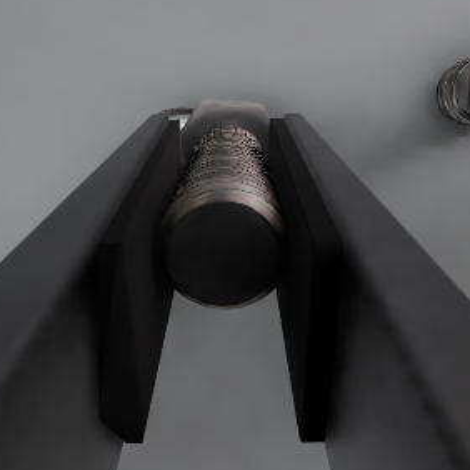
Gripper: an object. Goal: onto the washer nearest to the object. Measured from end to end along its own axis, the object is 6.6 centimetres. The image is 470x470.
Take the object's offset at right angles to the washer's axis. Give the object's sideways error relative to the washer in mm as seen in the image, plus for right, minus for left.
+14.6 mm
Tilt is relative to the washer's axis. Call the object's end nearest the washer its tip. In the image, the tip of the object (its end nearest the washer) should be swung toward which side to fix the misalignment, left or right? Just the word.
right
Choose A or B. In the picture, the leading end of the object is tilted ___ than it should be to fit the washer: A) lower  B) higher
B
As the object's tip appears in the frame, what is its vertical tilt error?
Tip tilted up
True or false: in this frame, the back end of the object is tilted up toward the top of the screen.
False
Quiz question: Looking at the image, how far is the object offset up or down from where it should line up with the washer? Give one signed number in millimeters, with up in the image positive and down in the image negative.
+5.1 mm
